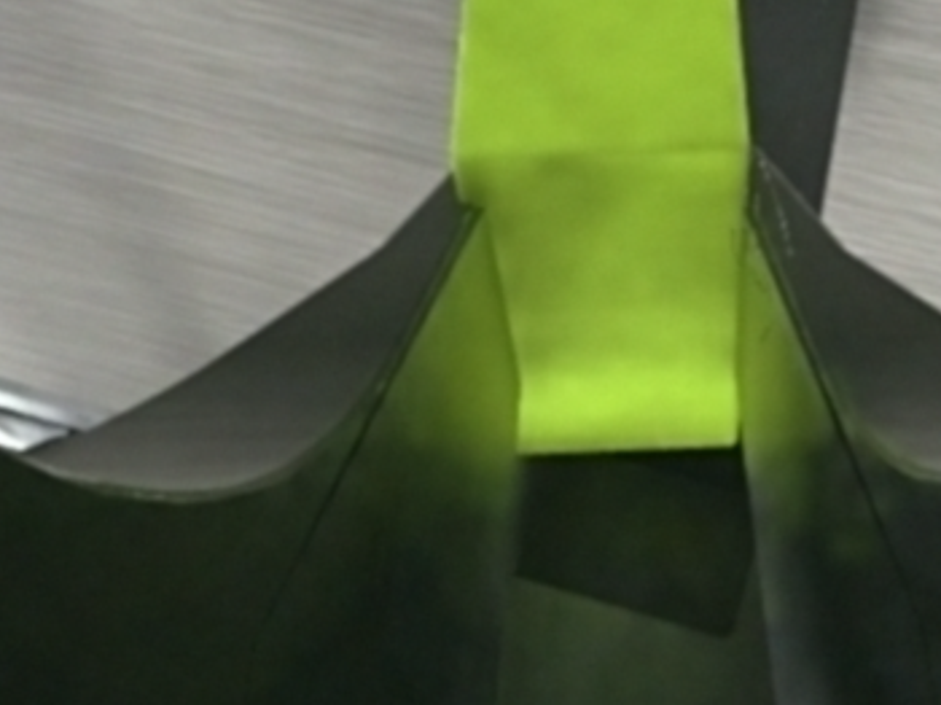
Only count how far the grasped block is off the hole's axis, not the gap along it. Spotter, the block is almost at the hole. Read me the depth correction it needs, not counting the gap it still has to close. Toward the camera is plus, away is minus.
+13.0 mm

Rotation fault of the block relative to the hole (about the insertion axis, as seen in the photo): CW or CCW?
CCW

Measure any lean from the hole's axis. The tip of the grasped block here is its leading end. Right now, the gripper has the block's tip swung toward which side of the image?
Right

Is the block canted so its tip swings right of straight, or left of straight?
Right

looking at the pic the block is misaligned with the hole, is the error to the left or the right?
to the left

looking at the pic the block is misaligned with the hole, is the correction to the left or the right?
to the right

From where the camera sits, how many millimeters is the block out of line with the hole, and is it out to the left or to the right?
1.8 mm, to the left
